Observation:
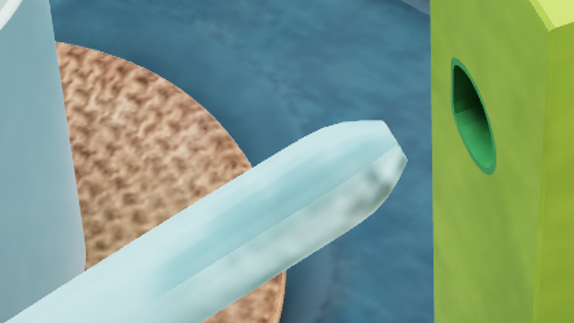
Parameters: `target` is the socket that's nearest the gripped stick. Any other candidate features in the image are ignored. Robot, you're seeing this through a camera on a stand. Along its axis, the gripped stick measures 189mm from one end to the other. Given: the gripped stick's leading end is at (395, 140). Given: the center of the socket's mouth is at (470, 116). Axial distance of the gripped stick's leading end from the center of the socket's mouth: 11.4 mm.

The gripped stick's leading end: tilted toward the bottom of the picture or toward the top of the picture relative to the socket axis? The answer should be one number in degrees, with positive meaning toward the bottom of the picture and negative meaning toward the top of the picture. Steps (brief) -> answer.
Leading end at (395, 140)
30 mm back along its center line: (214, 252)
If it were straight, that would be at (193, 210)
The difference has a component of 47.5 px toward the bottom of the picture
At about 7.2 px/mm, that's 47.5 / 7.2 = 6.6 mm
Its tail end leans asin(6.6 / 30) = 13° that way, so its leading end points toward the top of the picture
Answer: -13

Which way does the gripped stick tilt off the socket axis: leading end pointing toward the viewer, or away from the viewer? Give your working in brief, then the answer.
If it were straight, the gripped stick would be seen about 77° from end-on
It's seen about 92° from end-on
Its tail end leans 92 - 77 = 15° away from the viewer, so its leading end points toward the viewer
Answer: toward
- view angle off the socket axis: 74 deg
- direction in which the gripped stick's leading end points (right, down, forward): [0.85, -0.52, -0.05]
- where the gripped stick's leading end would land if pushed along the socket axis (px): (469, 115)
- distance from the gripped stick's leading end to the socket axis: 0.4 mm
